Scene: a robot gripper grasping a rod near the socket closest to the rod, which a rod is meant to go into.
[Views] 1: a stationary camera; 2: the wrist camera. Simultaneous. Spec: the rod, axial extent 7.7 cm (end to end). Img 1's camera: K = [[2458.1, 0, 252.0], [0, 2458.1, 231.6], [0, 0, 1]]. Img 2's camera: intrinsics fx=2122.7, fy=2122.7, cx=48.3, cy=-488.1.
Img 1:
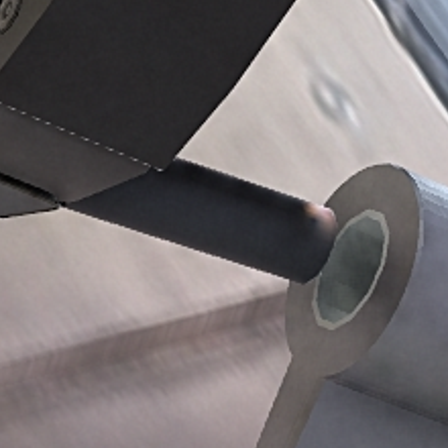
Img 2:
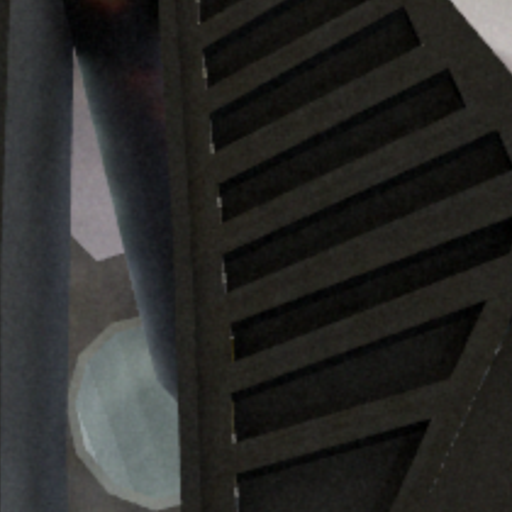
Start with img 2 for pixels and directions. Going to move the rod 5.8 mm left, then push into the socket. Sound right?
Not yet. Tilt the rod's rear end 5.0° toward the camera, pivoting on its leading end. Then make that move, and slide it straight in.
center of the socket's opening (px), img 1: [350, 269]
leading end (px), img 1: [322, 248]
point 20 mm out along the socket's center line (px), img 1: [233, 222]
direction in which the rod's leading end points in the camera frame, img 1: [0.87, 0.28, 0.40]
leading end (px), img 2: [206, 362]
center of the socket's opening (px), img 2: [154, 408]
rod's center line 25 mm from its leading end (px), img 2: [171, 202]
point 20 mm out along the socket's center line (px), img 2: [121, 305]
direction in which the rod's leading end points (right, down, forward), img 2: [0.16, 0.79, 0.60]
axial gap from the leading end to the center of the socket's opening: 2.2 mm
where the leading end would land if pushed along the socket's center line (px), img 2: [209, 373]
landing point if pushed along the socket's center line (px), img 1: [334, 253]
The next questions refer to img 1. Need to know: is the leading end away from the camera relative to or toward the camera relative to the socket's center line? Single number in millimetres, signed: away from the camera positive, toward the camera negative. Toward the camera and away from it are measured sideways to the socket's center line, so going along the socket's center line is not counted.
5.8
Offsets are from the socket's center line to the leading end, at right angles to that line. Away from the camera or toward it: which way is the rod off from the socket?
away
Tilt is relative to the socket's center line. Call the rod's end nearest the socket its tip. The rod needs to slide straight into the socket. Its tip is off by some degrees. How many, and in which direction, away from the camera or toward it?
4.0 degrees, toward the camera.
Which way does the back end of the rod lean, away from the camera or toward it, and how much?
Away from the camera, 4.0 degrees.
